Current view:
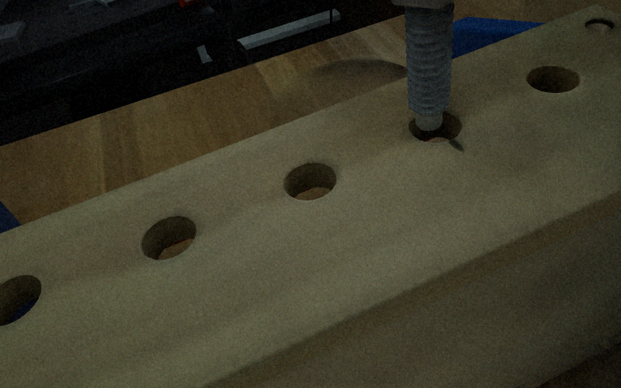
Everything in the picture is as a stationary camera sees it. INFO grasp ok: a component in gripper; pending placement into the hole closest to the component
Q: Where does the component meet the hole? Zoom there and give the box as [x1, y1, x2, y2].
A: [310, 0, 530, 220]
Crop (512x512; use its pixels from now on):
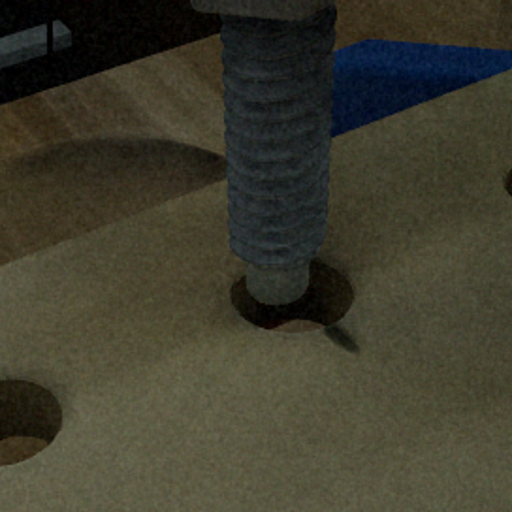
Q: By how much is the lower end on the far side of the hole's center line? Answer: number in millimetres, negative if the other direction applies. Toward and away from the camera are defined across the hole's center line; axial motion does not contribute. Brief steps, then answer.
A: Lower end at (277, 286), hole at (292, 292)
Gap along the axis ≈ 2.6 mm
Pushed straight in, it lands at (276, 302)
Its miss has a component of 9.9 px closer to the camera
Scale that way ≈ 5.18 px/mm
Offset = 9.9 / 5.18 = 1.9 mm
Final answer: -1.9
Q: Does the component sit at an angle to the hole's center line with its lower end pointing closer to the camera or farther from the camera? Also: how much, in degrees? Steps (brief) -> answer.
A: If it were straight, the component would be seen about 51° from end-on
It's seen about 46° from end-on
Its rear end leans 51 - 46 = 5° closer to the camera, so its lower end points farther from the camera
Final answer: 5° farther
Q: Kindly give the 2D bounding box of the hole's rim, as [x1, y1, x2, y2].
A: [233, 257, 353, 331]
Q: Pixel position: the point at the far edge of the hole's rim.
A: (293, 257)
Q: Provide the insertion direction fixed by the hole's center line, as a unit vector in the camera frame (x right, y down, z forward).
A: [0.15, 0.68, 0.71]
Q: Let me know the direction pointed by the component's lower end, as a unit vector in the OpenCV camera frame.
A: [0.19, 0.61, 0.77]
